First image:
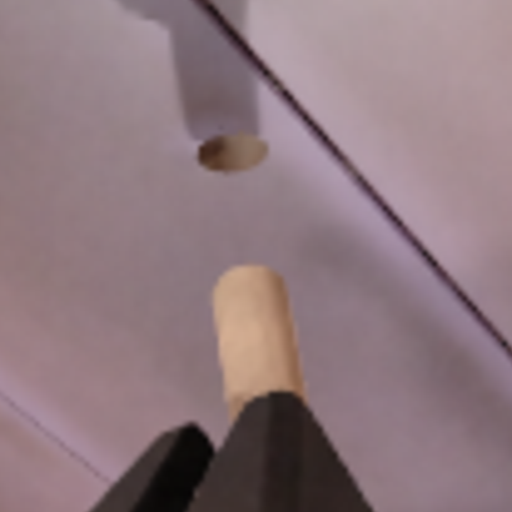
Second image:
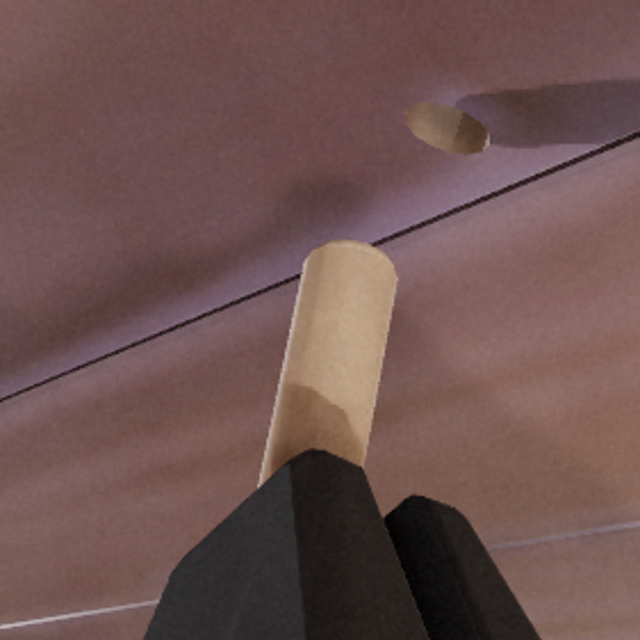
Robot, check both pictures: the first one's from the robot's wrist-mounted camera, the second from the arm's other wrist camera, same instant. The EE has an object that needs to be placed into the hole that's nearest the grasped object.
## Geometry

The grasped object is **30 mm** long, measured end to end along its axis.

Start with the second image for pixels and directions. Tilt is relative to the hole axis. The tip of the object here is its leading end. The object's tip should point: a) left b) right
b
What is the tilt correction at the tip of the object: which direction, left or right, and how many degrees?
Right, 8°
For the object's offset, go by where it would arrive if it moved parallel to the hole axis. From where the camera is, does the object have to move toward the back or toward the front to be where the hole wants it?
front
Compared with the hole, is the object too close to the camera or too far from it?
Too far
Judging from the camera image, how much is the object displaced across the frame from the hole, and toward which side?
2.6 mm toward the left
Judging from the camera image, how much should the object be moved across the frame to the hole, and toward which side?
2.6 mm toward the right
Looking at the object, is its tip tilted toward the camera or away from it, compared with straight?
away
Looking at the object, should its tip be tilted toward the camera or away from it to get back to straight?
toward
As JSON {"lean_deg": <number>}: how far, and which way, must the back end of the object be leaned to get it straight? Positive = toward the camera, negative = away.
{"lean_deg": -5}
